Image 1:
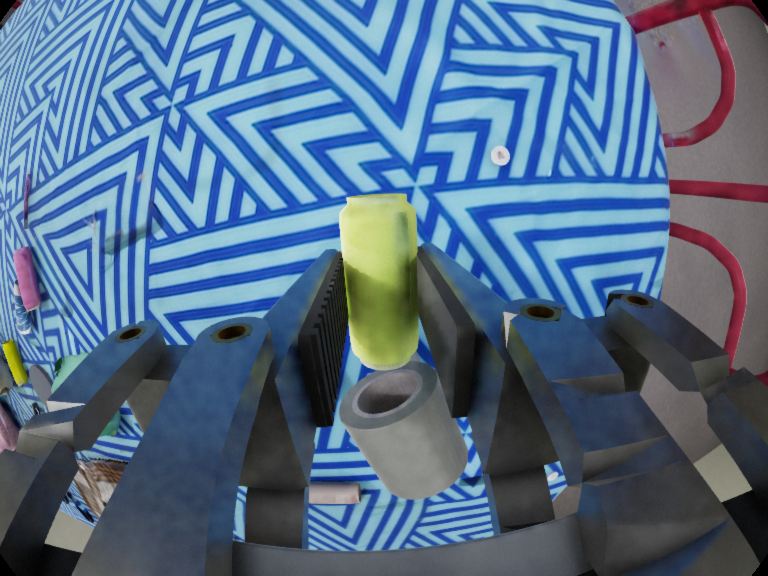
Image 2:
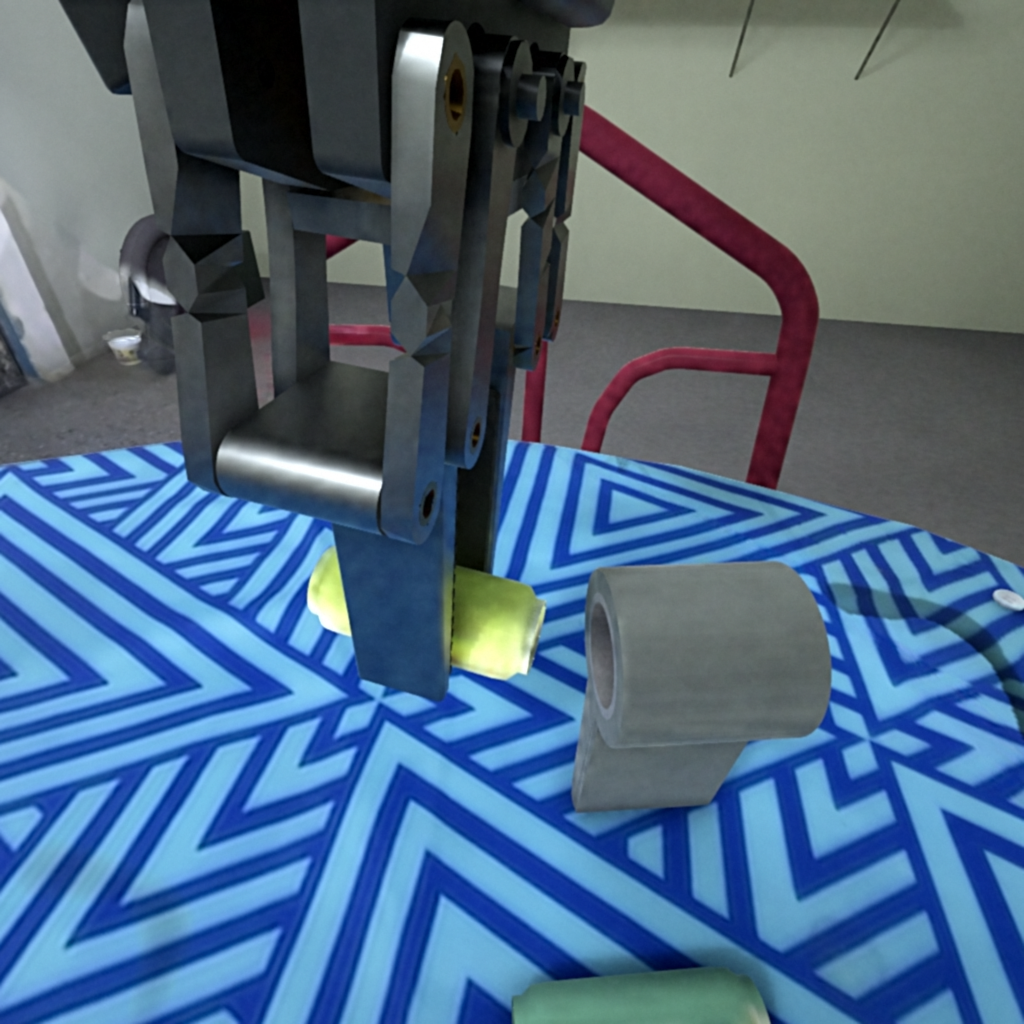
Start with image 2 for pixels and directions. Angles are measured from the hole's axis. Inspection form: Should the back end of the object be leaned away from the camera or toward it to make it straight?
The back end should be leaned 10° toward the camera.

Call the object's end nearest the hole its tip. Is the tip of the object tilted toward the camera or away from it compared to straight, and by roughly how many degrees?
Toward the camera, 10°

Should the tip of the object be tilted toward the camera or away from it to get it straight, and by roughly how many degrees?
Away from the camera, 10°

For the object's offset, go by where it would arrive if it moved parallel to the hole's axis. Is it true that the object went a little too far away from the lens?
Yes

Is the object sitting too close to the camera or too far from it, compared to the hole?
Too far

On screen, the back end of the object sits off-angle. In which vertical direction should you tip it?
Down

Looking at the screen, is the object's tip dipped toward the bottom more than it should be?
Yes

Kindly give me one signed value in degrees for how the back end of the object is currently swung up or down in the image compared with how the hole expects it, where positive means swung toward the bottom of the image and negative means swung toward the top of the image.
-18°

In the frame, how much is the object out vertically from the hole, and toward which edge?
4.7 mm, toward the top edge

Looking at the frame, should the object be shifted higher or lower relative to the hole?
Lower
